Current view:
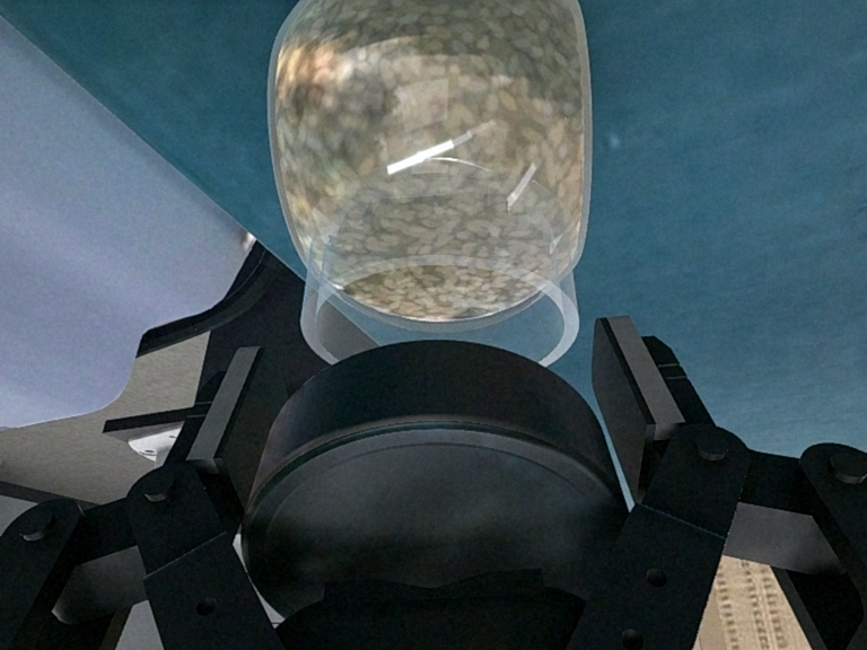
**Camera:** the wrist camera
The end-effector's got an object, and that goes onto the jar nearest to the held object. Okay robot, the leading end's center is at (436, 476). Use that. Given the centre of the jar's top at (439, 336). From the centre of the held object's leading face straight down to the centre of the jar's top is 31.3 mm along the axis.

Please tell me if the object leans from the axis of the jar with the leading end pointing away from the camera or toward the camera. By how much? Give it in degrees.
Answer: 27° away

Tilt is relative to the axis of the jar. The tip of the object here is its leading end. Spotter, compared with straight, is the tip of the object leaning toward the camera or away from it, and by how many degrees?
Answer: Away from the camera, 27°

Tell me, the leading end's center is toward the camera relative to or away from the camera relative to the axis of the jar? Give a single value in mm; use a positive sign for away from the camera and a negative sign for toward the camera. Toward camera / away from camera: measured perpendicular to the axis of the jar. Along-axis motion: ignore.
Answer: -0.6

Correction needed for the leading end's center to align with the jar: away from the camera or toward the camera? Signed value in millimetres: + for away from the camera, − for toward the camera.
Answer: 0.6

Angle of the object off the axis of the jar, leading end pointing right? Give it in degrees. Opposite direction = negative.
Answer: -1
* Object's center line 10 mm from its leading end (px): (436, 518)
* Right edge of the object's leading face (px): (605, 476)
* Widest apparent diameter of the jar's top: 278 px
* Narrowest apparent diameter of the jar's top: 134 px
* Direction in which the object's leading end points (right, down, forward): [0.00, -0.55, 0.84]
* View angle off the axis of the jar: 62°
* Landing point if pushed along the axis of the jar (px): (437, 334)
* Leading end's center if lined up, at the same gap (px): (439, 477)
